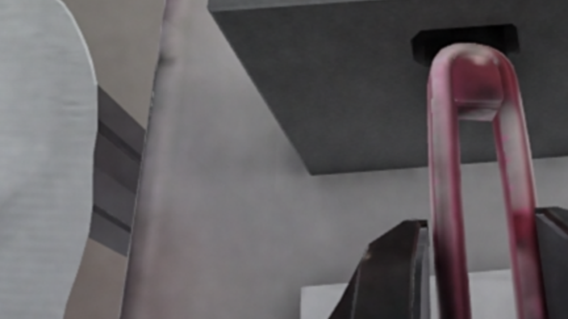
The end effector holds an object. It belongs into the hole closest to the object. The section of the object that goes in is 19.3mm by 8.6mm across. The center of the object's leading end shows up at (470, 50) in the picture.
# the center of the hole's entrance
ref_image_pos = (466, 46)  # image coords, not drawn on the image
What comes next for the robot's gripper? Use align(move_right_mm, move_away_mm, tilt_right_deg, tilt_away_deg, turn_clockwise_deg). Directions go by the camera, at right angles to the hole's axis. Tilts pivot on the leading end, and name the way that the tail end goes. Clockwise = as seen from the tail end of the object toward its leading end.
align(-0.7, 0.2, 1, 1, -13)

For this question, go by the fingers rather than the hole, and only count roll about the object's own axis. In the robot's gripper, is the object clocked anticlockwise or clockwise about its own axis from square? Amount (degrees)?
14 deg clockwise
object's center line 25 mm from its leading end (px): (479, 151)
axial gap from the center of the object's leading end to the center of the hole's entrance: 1.2 mm
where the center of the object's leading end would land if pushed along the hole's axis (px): (469, 45)
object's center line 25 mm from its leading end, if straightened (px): (480, 152)
